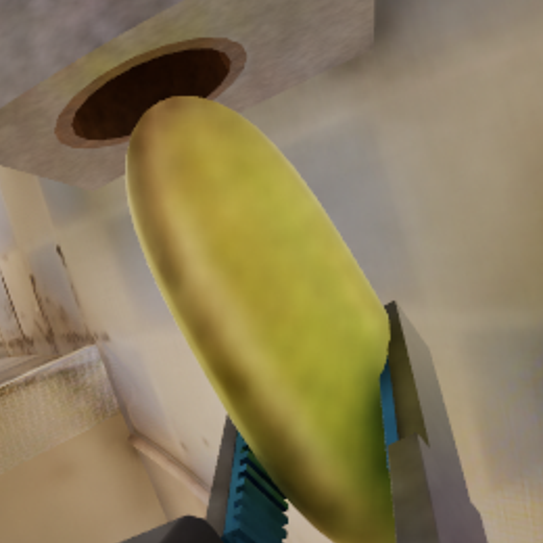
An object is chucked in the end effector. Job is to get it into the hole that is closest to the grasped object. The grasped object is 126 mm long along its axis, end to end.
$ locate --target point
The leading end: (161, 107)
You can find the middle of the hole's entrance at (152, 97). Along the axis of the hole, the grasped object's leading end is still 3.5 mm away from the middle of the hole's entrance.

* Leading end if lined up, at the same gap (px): (157, 108)

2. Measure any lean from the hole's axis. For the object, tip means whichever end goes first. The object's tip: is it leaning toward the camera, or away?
away

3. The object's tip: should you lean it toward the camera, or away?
toward
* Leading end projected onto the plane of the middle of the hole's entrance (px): (156, 96)
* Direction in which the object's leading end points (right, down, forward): [-0.49, -0.87, 0.06]
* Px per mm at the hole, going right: 4.0
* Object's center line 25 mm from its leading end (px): (207, 188)

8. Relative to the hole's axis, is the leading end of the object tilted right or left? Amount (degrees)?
Left, 4°

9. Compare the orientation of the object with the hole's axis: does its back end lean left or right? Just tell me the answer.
Right
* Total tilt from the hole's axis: 6°
